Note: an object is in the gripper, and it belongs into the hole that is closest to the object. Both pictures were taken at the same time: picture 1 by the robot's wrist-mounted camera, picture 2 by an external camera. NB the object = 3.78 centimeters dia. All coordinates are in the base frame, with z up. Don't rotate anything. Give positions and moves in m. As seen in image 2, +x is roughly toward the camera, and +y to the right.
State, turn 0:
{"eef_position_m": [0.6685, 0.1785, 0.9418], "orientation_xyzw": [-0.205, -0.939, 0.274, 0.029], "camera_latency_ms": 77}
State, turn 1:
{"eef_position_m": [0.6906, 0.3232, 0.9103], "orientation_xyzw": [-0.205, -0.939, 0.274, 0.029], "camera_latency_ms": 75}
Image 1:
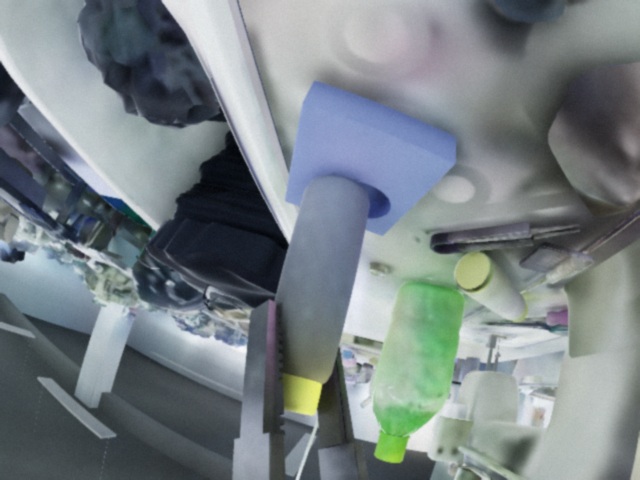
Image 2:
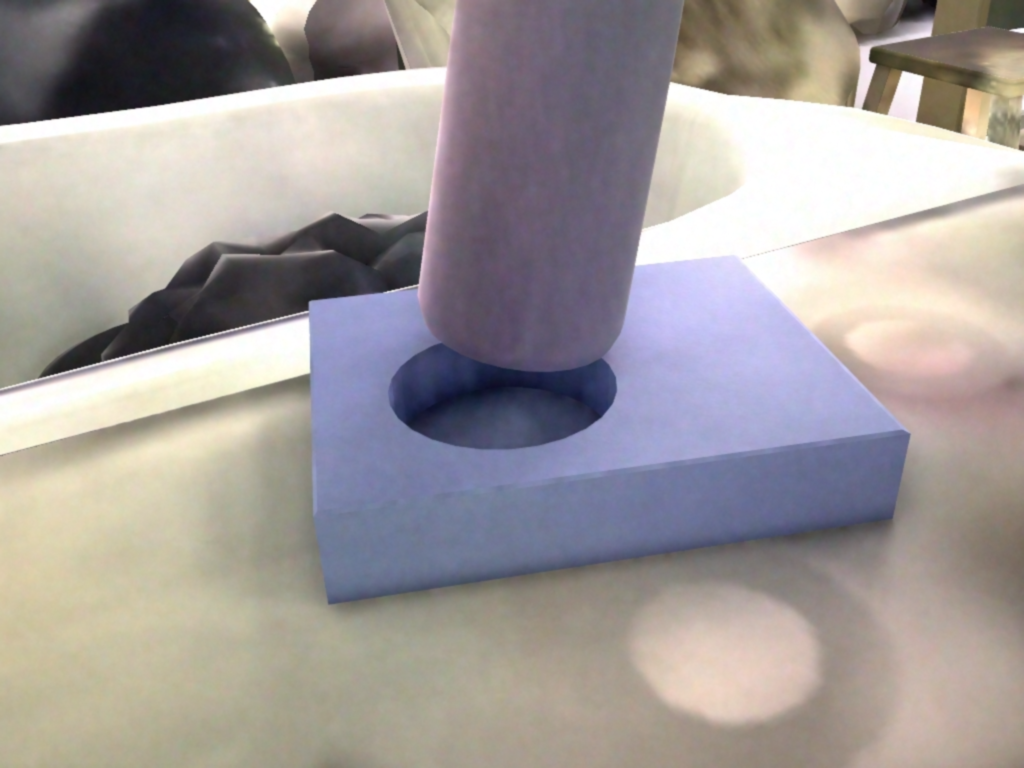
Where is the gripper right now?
[0.6906, 0.3232, 0.9103]
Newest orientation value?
[-0.205, -0.939, 0.274, 0.029]
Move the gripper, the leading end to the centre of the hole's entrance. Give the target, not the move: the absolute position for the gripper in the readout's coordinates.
[0.7042, 0.3201, 0.9054]
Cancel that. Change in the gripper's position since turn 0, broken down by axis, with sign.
[0.0221, 0.1447, -0.0315]
